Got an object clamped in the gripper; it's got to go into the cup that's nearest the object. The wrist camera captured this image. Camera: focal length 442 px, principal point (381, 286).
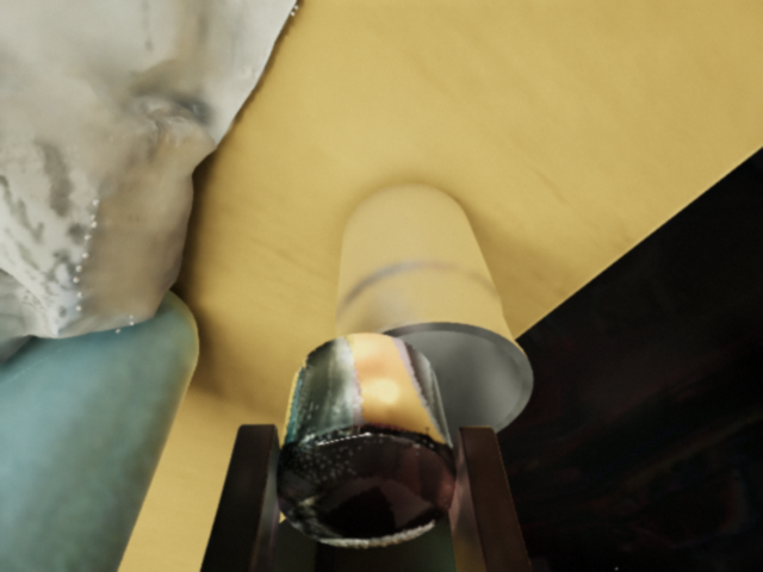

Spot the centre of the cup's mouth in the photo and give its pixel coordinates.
(428, 395)

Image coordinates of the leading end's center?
(364, 390)

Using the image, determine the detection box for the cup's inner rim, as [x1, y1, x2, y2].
[336, 330, 520, 447]

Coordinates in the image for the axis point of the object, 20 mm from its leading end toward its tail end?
(366, 452)

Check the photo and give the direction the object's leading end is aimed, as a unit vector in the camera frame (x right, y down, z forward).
[-0.05, -0.48, 0.88]

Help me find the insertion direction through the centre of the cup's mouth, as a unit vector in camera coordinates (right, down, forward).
[-0.04, -0.62, 0.78]

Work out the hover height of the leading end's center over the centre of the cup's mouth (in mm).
4.3

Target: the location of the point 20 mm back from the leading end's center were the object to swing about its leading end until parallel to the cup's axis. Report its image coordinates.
(365, 462)

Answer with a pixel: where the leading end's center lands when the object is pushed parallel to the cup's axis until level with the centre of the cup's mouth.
(364, 377)

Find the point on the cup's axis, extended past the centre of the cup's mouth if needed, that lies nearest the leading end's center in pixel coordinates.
(430, 408)

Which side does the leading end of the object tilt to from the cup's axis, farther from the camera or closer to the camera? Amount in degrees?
10° farther

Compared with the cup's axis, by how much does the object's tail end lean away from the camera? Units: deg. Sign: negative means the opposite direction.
-10

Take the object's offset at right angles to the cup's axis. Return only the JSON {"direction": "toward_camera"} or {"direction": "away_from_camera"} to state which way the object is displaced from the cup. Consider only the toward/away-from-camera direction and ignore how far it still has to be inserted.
{"direction": "toward_camera"}

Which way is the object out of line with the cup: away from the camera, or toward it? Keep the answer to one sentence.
It is out of line toward the camera.

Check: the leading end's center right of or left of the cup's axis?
left

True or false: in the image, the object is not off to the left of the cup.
False
